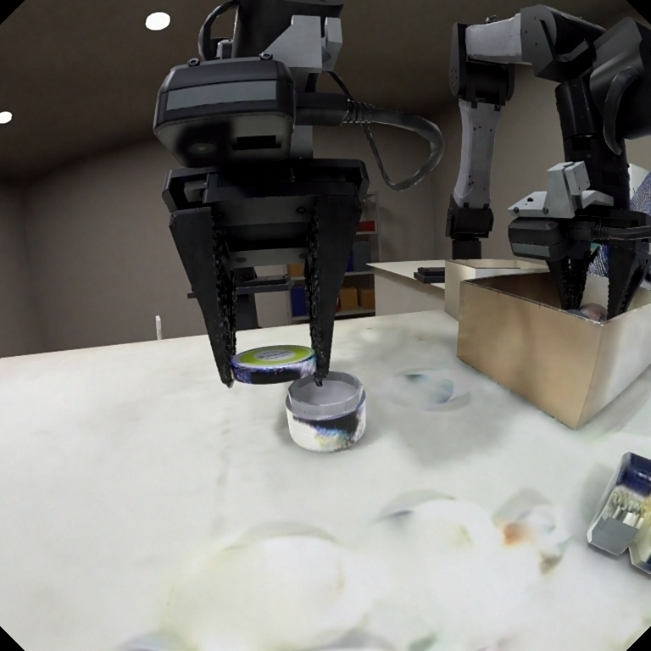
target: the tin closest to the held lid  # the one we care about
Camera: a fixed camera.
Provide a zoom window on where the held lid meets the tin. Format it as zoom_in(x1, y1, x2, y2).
zoom_in(140, 210, 440, 510)
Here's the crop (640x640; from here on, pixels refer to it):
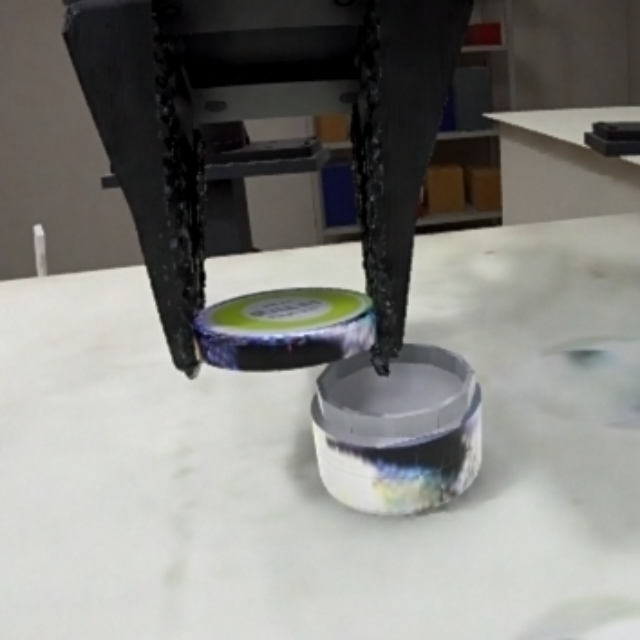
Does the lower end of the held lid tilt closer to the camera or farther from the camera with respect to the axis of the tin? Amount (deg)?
Closer, 7°
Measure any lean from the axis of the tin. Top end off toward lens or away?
away
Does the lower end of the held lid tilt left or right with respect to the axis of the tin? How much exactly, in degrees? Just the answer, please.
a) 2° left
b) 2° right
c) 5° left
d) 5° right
a
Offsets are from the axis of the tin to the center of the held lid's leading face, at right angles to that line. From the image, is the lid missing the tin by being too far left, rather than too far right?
Yes
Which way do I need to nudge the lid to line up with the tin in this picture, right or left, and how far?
Right, 22.5 mm
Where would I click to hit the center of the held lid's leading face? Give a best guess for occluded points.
(287, 339)
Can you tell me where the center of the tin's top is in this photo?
(394, 376)
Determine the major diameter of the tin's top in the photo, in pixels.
156 px
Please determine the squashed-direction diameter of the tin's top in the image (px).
73 px
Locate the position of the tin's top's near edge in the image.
(405, 416)
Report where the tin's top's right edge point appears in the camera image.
(472, 366)
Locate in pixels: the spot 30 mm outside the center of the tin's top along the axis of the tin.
(384, 247)
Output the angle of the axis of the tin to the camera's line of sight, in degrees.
62°
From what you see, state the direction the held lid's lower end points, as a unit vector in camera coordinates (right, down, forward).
[0.06, 0.98, 0.17]
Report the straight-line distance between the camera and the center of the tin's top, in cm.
14.6 cm
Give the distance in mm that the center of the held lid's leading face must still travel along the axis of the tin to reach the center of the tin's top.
11.4 mm
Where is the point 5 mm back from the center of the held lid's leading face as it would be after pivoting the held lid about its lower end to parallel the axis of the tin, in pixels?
(284, 318)
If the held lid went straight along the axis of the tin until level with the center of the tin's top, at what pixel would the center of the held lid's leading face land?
(294, 385)
